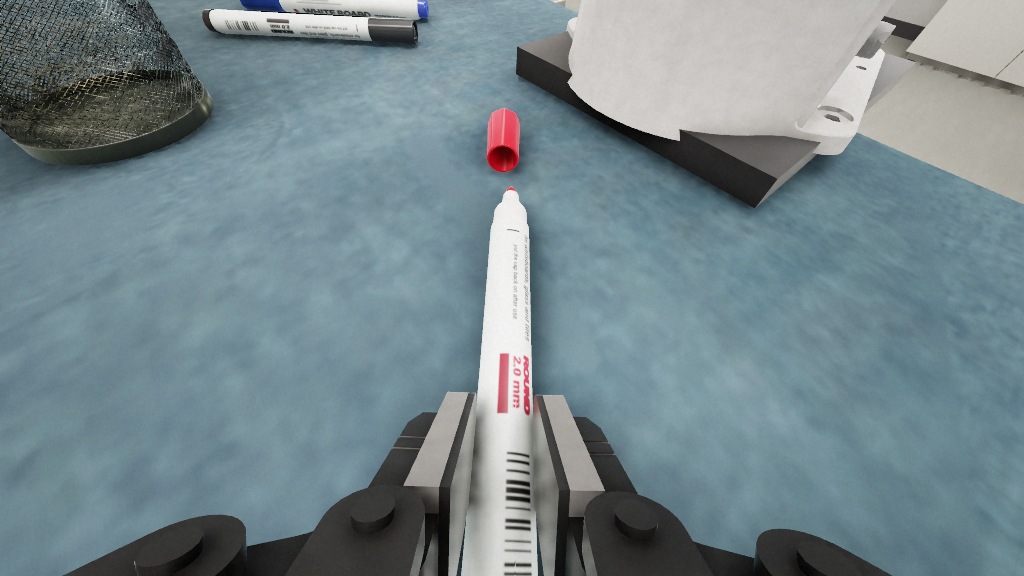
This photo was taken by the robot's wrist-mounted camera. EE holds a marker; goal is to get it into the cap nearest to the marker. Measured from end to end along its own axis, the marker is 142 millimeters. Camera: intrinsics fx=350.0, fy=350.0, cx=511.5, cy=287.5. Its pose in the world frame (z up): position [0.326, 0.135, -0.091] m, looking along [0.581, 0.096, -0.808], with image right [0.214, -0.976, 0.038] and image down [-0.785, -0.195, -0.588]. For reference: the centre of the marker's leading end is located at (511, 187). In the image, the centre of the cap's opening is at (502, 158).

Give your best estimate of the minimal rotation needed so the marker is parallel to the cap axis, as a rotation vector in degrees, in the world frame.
[0, -2, 1]

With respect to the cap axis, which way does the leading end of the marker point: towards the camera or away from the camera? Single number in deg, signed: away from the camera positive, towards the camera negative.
+2.0

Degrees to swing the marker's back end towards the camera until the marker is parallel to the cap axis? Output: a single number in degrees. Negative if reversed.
-2.0

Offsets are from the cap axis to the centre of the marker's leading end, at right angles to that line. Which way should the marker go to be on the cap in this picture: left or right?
left

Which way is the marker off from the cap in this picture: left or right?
right

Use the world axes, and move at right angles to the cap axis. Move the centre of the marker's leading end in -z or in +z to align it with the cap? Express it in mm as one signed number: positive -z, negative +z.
+4

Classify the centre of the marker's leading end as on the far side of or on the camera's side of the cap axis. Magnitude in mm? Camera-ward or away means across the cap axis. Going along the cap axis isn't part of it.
camera's side, 4 mm

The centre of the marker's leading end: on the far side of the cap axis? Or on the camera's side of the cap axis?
camera's side

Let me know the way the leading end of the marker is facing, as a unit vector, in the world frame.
[0.98, 0.20, -0.03]

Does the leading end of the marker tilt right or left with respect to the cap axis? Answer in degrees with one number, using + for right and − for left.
+0.7

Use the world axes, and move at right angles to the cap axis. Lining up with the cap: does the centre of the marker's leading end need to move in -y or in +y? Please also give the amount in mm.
+y, 4 mm

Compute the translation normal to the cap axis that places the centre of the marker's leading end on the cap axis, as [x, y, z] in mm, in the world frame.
[-0.8, 4.0, -3.7]
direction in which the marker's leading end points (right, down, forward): [0.02, -0.79, 0.62]
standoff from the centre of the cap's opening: 26 mm
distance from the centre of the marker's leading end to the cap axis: 5 mm
